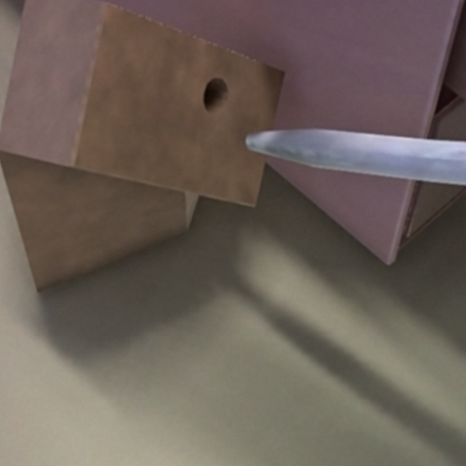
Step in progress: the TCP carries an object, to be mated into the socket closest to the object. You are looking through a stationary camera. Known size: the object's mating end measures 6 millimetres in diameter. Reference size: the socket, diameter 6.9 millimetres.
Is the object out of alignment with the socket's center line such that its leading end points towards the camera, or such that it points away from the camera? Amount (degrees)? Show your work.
If it were straight, the object would be seen about 51° from end-on
It's seen about 47° from end-on
Its tail end leans 51 - 47 = 4° towards the camera, so its leading end points away from the camera
Final answer: 4 degrees away

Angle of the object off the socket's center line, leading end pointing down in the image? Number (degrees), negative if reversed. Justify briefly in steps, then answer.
Leading end at (251, 141)
30 mm back along its center line: (381, 152)
If it were straight, that would be at (386, 167)
The difference has a component of 13.7 px up in the image
At about 6.01 px/mm, that's 13.7 / 6.01 = 2.3 mm
Its tail end leans asin(2.3 / 30) = 4° that way, so its leading end points down in the image
Final answer: 4

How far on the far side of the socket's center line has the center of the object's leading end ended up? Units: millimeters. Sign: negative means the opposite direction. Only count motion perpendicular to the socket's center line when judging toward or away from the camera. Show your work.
Leading end at (251, 141), socket at (215, 96)
Gap along the axis ≈ 6.6 mm
Pushed straight in, it lands at (224, 136)
Its miss has a component of 15.4 px away from the camera
Scale that way ≈ 3.55 px/mm
Offset = 15.4 / 3.55 = 4.3 mm
Final answer: 4.3

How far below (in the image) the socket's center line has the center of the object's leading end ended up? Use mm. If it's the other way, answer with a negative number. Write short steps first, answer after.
Leading end at (251, 141), socket at (215, 96)
Gap along the axis ≈ 6.6 mm
Pushed straight in, it lands at (224, 136)
Its miss has a component of 37.7 px down in the image
Scale that way ≈ 5.46 px/mm
Offset = 37.7 / 5.46 = 6.9 mm
Final answer: 6.9

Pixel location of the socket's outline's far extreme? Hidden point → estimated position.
(227, 98)

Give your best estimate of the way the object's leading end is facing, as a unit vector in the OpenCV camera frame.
[-0.75, -0.17, 0.64]

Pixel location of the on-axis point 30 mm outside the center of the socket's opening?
(347, 118)

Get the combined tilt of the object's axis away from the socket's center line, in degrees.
6
